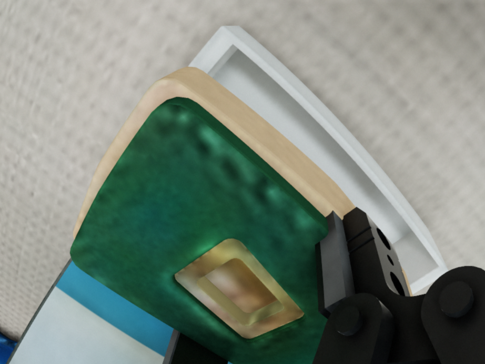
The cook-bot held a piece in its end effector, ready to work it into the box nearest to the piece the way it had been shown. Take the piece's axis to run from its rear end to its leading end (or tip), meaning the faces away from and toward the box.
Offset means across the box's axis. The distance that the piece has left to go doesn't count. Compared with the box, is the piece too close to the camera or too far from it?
Too close

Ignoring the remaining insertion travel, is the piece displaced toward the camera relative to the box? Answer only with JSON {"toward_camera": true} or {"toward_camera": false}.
{"toward_camera": true}

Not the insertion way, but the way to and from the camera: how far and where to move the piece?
7.1 mm farther from the camera

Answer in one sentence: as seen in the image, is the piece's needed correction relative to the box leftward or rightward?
Its needed correction is rightward.

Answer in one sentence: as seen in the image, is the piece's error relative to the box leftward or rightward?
Its error is leftward.
